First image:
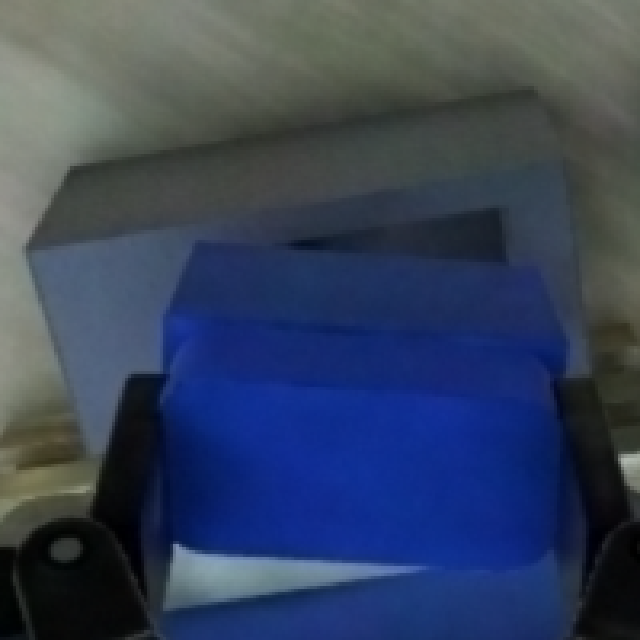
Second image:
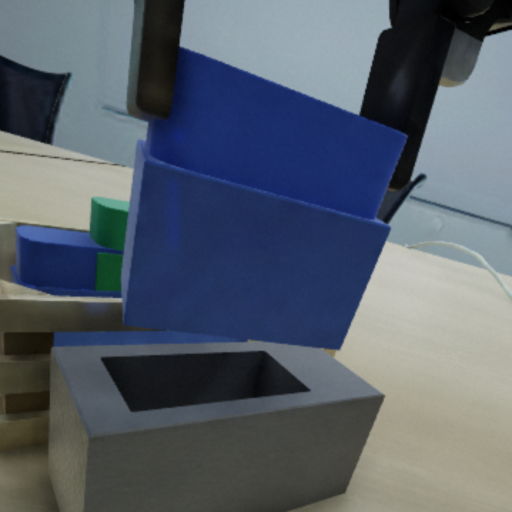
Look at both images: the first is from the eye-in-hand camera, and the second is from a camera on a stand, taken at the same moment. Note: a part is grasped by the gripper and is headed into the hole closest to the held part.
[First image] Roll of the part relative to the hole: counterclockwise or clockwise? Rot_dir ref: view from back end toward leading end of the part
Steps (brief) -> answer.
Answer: Across its leading end, its midline runs from (190, 321) to (531, 346)
Matched to the hole, that would run from (194, 362) to (531, 305)
So it's rolled about 15° clockwise
Final answer: Clockwise
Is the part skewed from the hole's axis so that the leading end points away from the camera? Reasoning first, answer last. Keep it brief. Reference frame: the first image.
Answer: If it were straight, the part would be seen about 26° from end-on
It's seen about 21° from end-on
Its back end leans 26 - 21 = 5° towards the camera, so its leading end points away from the camera
Final answer: Yes
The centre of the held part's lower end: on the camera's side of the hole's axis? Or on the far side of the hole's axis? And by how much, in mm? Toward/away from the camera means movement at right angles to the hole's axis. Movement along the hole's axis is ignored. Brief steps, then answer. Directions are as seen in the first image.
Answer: The first image: leading end at (362, 333), hole at (362, 304)
The second image: leading end at (231, 313), hole at (211, 375)
Let g be the gap along the axis, d the offset away from the first image's camera, and s the offset to the right in the first image
s ≈ -0.2 mm
In the first image it looks 5.4 mm out along the axis: 0.42 g + 0.91 d = 5.4
In the second image it looks 19.3 mm out along the axis: 0.89 g + 0.43 d - 0.17 s = 19.3
Solving: g = 24.2 mm, d = -5.2 mm
Final answer: Camera's side, 5.2 mm
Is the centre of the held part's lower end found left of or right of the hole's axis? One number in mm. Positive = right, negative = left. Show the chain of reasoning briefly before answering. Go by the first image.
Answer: Leading end at (362, 333), hole at (362, 304)
Gap along the axis ≈ 24.3 mm
Pushed straight in, it lands at (361, 280)
Its miss has a component of 1.0 px left
Scale that way ≈ 4.99 px/mm
Offset = 1.0 / 4.99 = 0.2 mm
Final answer: -0.2
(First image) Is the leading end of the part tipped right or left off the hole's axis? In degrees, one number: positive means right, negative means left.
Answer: 1
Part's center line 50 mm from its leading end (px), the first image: (360, 453)
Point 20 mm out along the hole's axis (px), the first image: (363, 349)
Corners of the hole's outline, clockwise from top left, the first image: (189, 259), (508, 205), (528, 348), (225, 398)
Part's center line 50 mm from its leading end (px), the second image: (280, 131)
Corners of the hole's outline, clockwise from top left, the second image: (99, 357), (264, 350), (312, 391), (131, 412)
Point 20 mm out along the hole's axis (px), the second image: (223, 319)
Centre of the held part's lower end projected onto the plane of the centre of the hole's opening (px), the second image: (217, 383)
